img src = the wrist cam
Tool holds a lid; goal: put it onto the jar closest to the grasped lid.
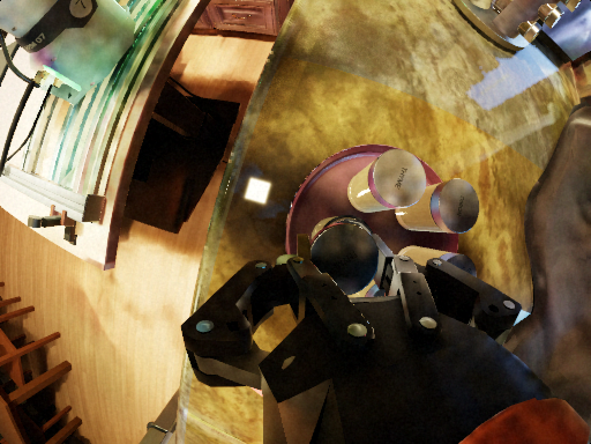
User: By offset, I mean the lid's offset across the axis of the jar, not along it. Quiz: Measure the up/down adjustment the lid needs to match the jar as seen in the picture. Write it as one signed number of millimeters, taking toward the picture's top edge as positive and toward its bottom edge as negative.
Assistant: +5.9 mm
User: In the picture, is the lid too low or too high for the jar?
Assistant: It's too low in the picture.
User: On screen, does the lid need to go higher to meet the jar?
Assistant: Yes
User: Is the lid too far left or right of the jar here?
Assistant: left
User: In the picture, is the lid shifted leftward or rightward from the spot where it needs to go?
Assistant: It's shifted leftward.
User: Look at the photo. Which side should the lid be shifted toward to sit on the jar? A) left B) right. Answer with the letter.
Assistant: B
